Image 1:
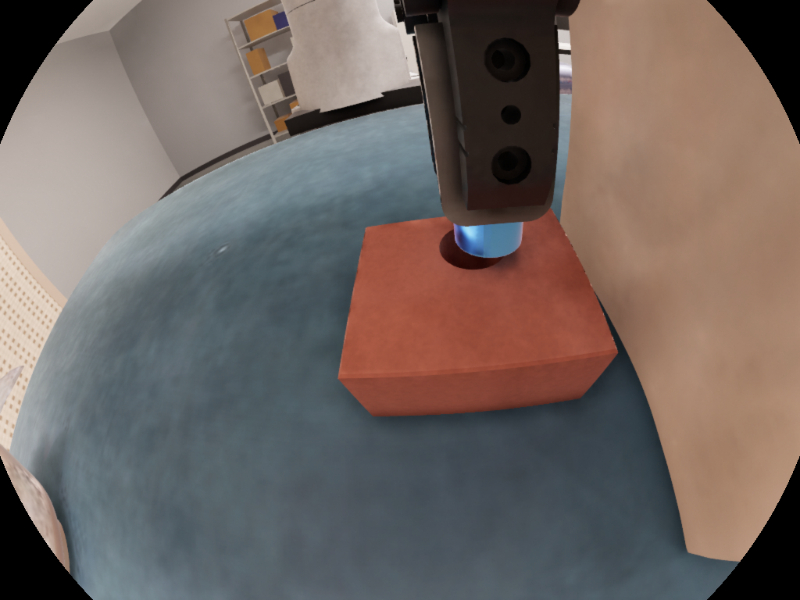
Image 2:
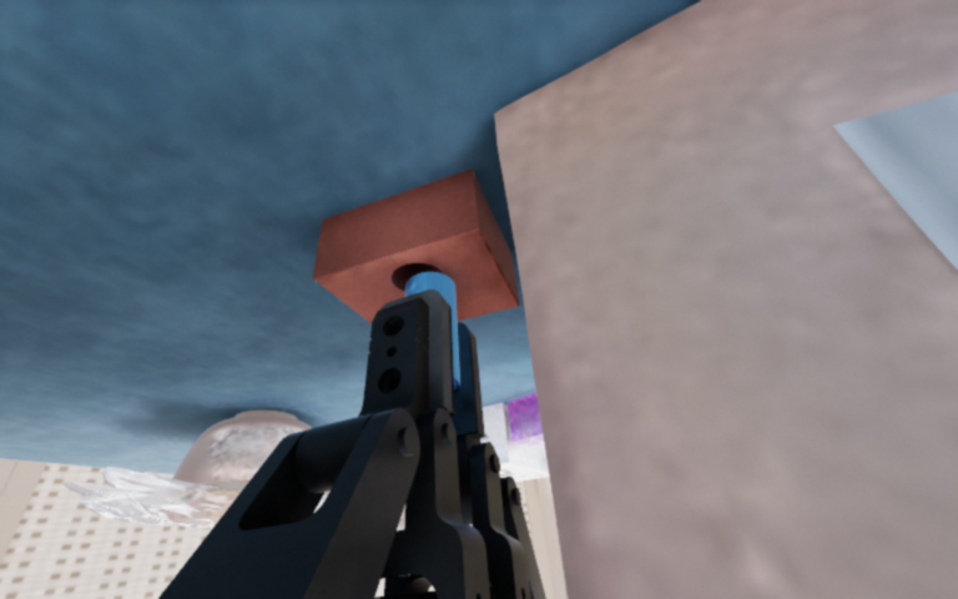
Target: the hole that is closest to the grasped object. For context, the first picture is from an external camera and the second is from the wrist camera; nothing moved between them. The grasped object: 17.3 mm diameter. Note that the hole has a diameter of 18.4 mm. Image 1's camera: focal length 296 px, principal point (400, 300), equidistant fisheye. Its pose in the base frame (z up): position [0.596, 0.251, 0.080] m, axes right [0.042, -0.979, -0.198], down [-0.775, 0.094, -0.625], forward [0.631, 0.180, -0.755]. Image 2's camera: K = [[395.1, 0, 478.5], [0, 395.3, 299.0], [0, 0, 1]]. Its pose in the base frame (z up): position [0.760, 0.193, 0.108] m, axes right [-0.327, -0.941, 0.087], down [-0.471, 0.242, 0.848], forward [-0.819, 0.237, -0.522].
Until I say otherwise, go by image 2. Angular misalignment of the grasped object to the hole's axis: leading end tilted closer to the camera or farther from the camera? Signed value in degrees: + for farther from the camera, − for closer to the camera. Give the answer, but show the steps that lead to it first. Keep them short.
Leading end at (430, 287)
10 mm back along its center line: (430, 310)
If it were straight, that would be at (431, 312)
The difference has a component of 1.3 px closer to the camera
At about 1.51 px/mm, that's 1.3 / 1.51 = 0.9 mm
Its rear end leans asin(0.9 / 10) = 5° that way, so its leading end points farther from the camera
So: 5
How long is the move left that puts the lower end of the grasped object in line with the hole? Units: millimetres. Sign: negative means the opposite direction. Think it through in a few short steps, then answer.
Leading end at (430, 287), hole at (418, 278)
Gap along the axis ≈ 3.6 mm
Pushed straight in, it lands at (430, 278)
Its miss has a component of 12.2 px right
Scale that way ≈ 2.87 px/mm
Offset = 12.2 / 2.87 = 4.3 mm
So: 4.3
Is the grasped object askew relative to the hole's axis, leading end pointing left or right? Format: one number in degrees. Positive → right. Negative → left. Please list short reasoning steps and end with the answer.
Leading end at (430, 287)
10 mm back along its center line: (430, 310)
If it were straight, that would be at (431, 312)
The difference has a component of 0.7 px left
At about 3.02 px/mm, that's 0.7 / 3.02 = 0.2 mm
Its rear end leans asin(0.2 / 10) = 1° that way, so its leading end points right
So: 1
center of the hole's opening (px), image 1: (473, 245)
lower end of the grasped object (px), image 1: (488, 238)
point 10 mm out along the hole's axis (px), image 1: (471, 214)
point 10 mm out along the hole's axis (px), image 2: (418, 303)
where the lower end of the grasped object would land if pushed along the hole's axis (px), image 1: (488, 248)
